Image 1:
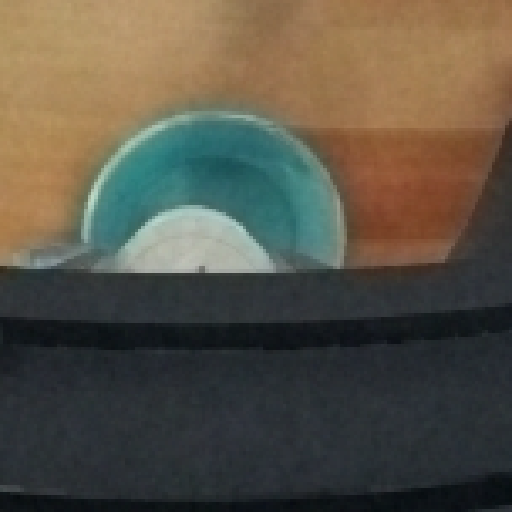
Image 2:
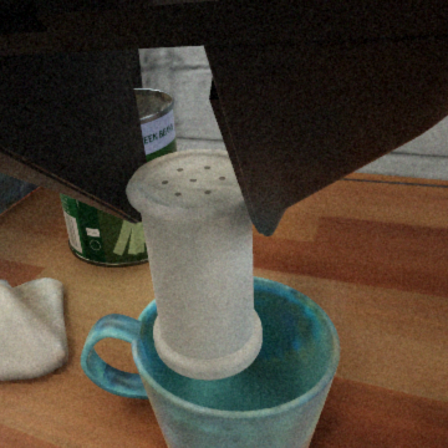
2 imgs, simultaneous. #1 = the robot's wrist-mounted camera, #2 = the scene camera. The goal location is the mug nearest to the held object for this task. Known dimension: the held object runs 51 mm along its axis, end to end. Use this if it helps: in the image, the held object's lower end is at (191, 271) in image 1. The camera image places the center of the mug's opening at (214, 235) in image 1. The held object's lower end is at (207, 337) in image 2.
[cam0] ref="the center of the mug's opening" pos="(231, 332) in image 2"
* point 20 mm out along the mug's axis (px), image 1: (215, 234)
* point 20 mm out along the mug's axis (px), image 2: (229, 275)
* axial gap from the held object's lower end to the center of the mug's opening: 4 mm
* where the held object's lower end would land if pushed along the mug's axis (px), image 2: (208, 348)
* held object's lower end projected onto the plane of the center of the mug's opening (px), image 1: (192, 270)
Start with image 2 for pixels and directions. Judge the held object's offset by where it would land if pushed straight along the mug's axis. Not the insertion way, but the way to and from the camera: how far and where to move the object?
7 mm farther from the camera
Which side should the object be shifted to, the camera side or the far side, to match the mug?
The far side, 7 mm.
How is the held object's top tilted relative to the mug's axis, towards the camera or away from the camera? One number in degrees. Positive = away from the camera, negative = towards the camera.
-5
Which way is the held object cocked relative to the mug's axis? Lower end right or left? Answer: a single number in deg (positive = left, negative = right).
-1
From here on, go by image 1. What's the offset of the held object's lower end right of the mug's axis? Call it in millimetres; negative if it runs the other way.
-5
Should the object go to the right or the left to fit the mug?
It should go to the right.
